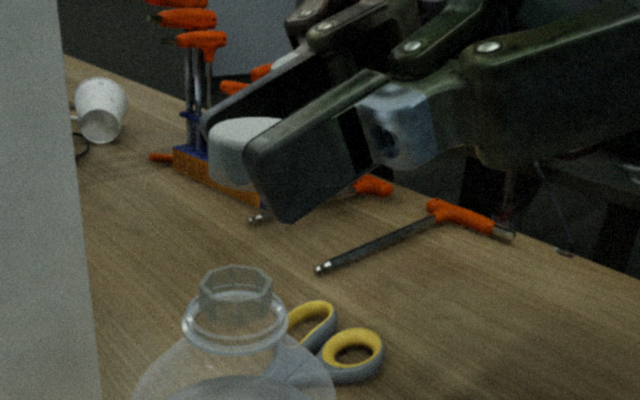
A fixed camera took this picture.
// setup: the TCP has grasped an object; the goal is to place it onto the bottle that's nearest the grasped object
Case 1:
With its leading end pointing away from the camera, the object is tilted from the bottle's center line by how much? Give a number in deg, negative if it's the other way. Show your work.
Leading end at (259, 172)
10 mm back along its center line: (260, 134)
If it were straight, that would be at (260, 134)
The difference has a component of 0.2 px nearer to the camera
At about 1.14 px/mm, that's 0.2 / 1.14 = 0.2 mm
Its upper end leans asin(0.2 / 10) = 1° that way, so its leading end points further from the camera
Final answer: 1
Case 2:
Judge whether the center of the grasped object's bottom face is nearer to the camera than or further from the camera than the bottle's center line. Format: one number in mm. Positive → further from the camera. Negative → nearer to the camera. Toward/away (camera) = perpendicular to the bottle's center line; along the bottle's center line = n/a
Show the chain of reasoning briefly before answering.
Leading end at (259, 172), bottle at (236, 282)
Gap along the axis ≈ 32.6 mm
Pushed straight on, it lands at (257, 283)
Its miss has a component of 1.7 px nearer to the camera
Scale that way ≈ 1.92 px/mm
Offset = 1.7 / 1.92 = 0.9 mm
Final answer: -0.9
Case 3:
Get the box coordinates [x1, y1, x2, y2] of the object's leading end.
[208, 156, 309, 192]
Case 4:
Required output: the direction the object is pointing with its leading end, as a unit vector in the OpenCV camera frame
[-0.06, 0.92, 0.40]
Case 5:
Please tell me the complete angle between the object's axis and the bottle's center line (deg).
1°
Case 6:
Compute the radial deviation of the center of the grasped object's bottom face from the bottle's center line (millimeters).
5.8 mm
